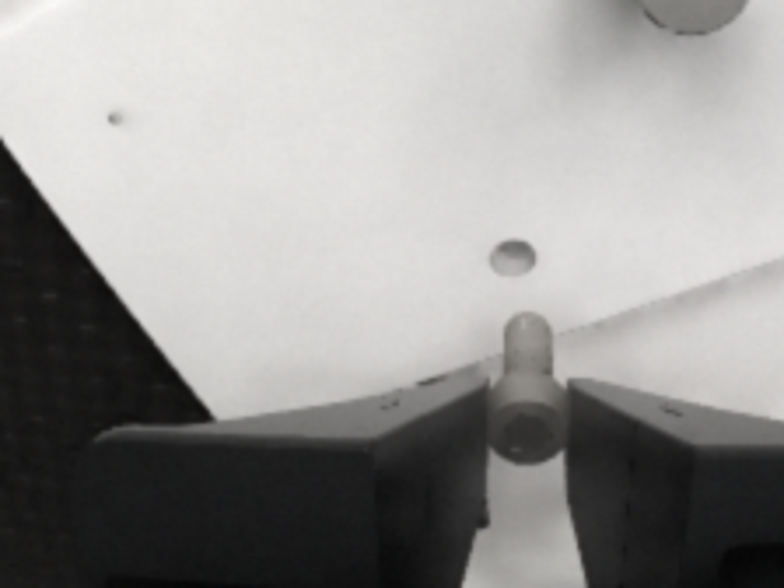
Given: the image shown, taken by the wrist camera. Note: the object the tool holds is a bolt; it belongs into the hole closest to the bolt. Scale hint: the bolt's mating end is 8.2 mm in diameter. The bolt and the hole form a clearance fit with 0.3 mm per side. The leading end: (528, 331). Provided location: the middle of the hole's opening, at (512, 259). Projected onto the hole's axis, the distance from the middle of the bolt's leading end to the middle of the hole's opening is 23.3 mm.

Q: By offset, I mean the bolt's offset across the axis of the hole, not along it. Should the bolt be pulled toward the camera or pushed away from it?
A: pushed
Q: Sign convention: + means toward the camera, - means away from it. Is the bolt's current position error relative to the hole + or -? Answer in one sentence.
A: The error is +.
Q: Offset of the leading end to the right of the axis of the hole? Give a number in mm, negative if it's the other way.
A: 0.7
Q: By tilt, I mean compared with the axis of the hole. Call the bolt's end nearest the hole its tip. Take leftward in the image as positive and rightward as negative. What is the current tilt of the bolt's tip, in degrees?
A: -5°
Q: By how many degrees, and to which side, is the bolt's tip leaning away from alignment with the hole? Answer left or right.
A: 5 degrees, right
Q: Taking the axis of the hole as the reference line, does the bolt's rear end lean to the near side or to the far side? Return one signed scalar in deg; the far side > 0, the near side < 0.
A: -8
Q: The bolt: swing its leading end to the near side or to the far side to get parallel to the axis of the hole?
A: Near side
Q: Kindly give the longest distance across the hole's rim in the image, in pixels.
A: 47 px
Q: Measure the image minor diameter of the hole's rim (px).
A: 37 px
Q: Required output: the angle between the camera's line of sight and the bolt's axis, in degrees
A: 33°
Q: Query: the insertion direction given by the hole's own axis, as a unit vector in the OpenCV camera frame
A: [-0.06, -0.65, 0.76]
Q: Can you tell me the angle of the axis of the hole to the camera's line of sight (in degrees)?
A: 37°
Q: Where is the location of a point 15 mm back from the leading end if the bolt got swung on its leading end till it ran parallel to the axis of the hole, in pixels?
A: (537, 391)
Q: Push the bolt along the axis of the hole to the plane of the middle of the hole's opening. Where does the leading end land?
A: (515, 251)
